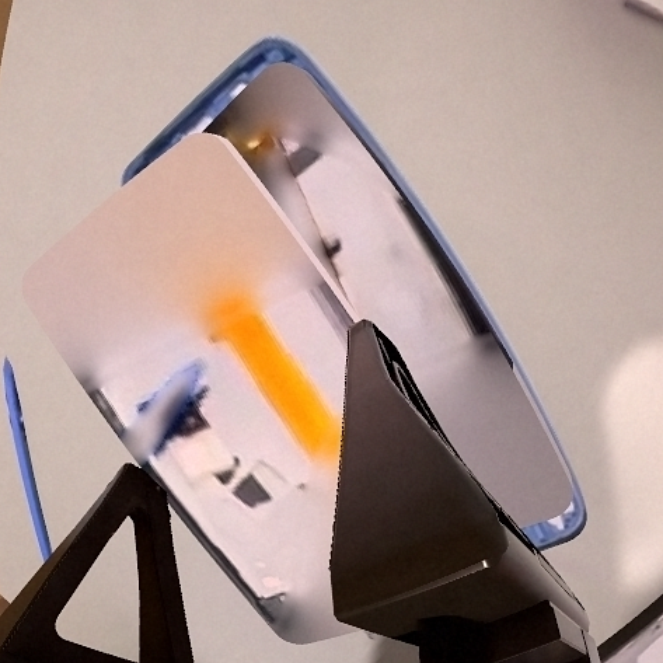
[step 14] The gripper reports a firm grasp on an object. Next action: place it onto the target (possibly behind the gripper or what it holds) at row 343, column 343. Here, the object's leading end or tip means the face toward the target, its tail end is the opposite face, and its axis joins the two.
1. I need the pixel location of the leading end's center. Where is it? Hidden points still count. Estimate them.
(259, 423)
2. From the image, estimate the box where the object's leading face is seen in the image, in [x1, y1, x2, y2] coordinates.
[27, 104, 512, 637]
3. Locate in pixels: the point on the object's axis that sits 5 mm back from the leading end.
(253, 431)
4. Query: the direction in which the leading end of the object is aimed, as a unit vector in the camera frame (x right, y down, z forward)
[0.36, -0.29, 0.89]
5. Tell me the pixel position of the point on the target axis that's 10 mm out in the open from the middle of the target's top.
(331, 354)
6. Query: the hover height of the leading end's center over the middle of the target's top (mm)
15 mm
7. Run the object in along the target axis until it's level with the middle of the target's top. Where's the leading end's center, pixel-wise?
(281, 402)
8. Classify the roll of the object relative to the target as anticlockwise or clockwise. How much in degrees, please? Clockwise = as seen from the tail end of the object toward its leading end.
anticlockwise, 1 deg
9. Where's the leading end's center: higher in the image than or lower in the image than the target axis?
lower
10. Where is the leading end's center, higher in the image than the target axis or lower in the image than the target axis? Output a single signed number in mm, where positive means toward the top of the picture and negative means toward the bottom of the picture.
-22
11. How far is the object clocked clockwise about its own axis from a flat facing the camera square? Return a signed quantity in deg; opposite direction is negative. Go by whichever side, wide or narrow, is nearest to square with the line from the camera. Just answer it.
21
